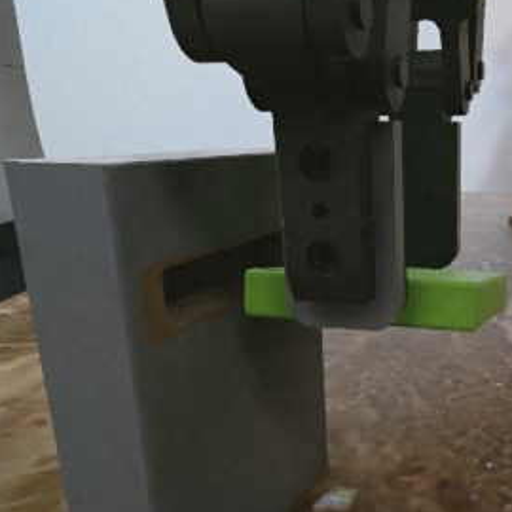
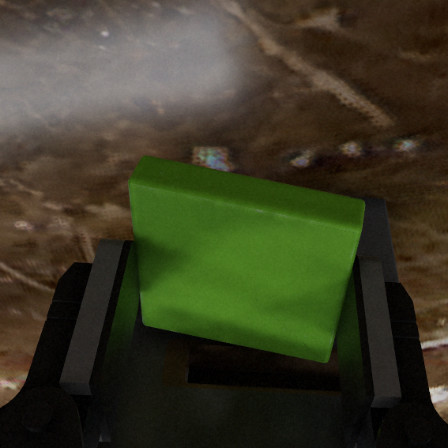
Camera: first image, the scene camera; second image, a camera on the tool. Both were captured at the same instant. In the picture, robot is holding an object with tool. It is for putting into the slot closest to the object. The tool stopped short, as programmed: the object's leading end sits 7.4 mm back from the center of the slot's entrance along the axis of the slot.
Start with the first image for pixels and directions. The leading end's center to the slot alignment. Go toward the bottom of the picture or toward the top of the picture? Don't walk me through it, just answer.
up

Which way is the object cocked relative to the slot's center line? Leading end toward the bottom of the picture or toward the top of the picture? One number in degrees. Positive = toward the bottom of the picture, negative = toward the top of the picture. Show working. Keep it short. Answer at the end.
Leading end at [294, 285]
30 mm back along its center line: [414, 293]
If it were straight, that would be at [414, 294]
The difference has a component of 1.4 px toward the top of the picture
At about 4.33 px/mm, that's 1.4 / 4.33 = 0.3 mm
Its rear end leans asin(0.3 / 30) = 1° that way, so its leading end points toward the bottom of the picture
So: 1

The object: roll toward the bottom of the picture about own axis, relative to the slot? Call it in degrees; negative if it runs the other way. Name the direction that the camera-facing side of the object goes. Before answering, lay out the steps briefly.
Across its leading end, its midline runs from [294, 305] to [295, 265]
Matched to the slot, that would run from [296, 305] to [293, 266]
So it's rolled about 10° toward the top of the picture
So: -10

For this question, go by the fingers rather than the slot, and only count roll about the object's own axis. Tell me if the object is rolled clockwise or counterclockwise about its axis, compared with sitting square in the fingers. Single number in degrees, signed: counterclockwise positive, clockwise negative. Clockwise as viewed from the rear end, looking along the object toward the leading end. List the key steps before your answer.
Across its leading end, its midline runs from [294, 305] to [295, 265]
Square in the fingers, that would run from [296, 305] to [293, 266]
So it's rolled about 10° clockwise
So: -10

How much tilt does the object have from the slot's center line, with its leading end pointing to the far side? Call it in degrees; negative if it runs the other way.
0

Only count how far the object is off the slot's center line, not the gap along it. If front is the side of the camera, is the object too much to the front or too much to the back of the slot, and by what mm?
Too much to the back, 13.7 mm.

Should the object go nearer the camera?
Yes
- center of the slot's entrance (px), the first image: [237, 271]
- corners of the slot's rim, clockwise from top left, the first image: [161, 269], [287, 228], [290, 273], [168, 331]
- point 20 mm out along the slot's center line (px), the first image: [321, 277]
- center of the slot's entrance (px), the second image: [284, 368]
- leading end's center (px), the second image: [238, 331]
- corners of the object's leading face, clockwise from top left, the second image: [153, 298], [332, 335], [327, 365], [141, 326]
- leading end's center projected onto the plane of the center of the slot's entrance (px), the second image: [237, 347]
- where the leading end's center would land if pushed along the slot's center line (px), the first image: [266, 283]

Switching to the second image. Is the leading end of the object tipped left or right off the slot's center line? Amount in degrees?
0°
